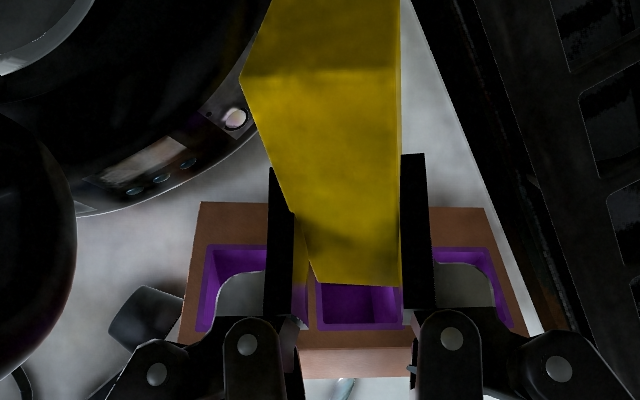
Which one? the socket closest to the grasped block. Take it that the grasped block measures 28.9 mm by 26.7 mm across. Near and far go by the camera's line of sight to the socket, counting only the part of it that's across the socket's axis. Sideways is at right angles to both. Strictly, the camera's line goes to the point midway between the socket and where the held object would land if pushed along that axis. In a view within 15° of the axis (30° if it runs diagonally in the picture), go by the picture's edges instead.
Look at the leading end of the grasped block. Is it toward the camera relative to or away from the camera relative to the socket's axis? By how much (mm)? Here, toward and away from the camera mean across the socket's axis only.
0.2 mm away

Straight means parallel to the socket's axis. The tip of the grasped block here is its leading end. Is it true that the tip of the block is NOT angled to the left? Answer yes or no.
yes

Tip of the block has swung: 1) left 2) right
2

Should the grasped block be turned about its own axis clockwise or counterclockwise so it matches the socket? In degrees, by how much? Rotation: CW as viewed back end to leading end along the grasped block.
11° counterclockwise

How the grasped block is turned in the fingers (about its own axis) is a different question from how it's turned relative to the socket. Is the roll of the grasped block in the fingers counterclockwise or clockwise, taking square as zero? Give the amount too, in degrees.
6° clockwise

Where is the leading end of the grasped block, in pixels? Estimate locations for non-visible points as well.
(361,246)

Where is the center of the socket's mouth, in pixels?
(357,285)

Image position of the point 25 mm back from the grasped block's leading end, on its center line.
(353,201)

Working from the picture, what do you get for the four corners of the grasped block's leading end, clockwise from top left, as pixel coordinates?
(328,210), (402,212), (401,288), (316,283)

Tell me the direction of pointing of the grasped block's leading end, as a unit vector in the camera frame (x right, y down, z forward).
[0.17, 0.61, 0.78]

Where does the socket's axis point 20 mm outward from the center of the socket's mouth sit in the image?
(367,260)

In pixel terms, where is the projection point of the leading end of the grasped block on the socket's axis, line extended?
(371,250)

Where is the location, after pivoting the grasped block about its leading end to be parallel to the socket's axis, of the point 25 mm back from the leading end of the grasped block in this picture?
(377,202)

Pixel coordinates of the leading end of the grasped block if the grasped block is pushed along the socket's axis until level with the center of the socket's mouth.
(348,281)
